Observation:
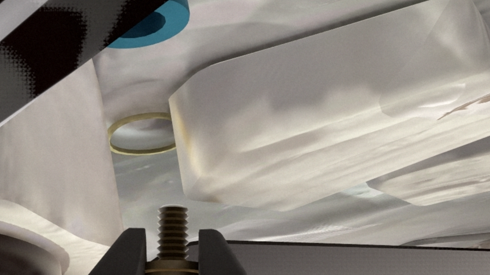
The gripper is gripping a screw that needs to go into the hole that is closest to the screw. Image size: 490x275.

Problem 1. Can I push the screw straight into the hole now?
No. Swing the screw's tail end 10 degrees right, pivoting on its leading end. Shift the screw 6 mm towards the camera. Then slide it straight in.
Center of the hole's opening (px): x=136, y=24
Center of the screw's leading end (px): x=173, y=207
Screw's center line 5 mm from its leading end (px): x=172, y=239
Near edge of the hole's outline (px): x=133, y=10
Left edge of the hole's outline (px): x=105, y=29
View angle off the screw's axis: 77 degrees
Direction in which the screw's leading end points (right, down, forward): [0.00, -0.92, 0.38]

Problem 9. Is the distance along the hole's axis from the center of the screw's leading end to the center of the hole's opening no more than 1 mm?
No
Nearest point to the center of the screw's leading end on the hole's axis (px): x=162, y=199
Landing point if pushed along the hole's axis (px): x=146, y=39
